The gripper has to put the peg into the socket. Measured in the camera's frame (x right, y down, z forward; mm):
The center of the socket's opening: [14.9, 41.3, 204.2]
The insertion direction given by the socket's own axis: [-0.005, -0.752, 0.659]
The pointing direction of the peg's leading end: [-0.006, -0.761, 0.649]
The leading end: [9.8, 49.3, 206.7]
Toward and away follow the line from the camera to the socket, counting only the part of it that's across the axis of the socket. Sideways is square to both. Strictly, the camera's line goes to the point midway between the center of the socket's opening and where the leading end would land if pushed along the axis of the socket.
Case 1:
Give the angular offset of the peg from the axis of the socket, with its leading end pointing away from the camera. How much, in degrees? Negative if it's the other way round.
-1
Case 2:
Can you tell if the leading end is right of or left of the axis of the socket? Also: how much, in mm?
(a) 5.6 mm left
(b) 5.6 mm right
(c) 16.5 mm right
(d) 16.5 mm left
a
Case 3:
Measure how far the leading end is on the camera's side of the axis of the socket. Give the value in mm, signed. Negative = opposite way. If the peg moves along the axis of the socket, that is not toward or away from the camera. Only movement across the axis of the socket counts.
-6.7
